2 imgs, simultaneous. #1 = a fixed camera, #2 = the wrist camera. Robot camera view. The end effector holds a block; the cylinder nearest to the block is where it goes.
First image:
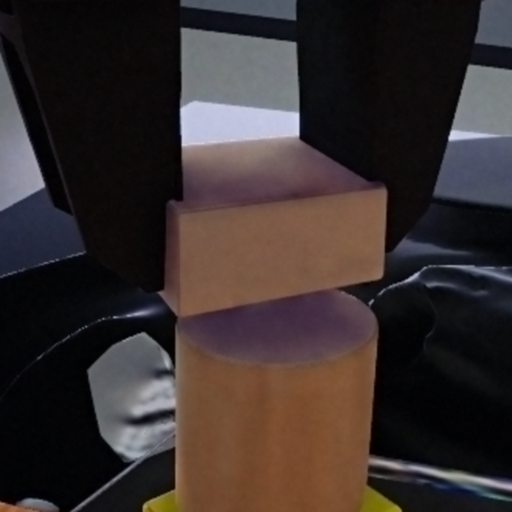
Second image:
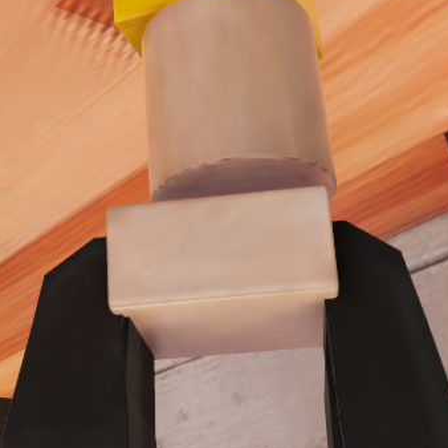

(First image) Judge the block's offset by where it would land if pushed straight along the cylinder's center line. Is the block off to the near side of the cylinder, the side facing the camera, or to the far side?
far

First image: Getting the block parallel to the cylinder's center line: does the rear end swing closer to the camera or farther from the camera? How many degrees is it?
1 deg farther

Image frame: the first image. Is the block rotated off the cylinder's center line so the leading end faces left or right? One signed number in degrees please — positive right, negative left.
1

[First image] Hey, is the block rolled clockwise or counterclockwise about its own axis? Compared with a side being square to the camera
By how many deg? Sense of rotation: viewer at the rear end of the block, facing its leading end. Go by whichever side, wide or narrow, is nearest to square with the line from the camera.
22 deg counterclockwise

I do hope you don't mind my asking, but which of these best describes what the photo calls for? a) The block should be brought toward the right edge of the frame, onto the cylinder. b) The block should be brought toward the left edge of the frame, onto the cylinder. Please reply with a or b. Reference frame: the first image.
a

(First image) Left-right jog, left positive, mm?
-5 mm
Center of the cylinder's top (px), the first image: (279, 318)
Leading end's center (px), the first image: (246, 261)
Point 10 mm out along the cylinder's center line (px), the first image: (282, 254)
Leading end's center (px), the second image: (225, 232)
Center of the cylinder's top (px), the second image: (243, 199)
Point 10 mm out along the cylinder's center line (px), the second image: (249, 260)
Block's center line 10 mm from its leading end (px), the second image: (229, 297)
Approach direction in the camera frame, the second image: [-0.07, -0.90, 0.43]
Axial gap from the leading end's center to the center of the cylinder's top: 7 mm
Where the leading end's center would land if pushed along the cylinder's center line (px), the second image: (221, 187)
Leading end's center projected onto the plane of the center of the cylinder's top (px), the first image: (245, 306)
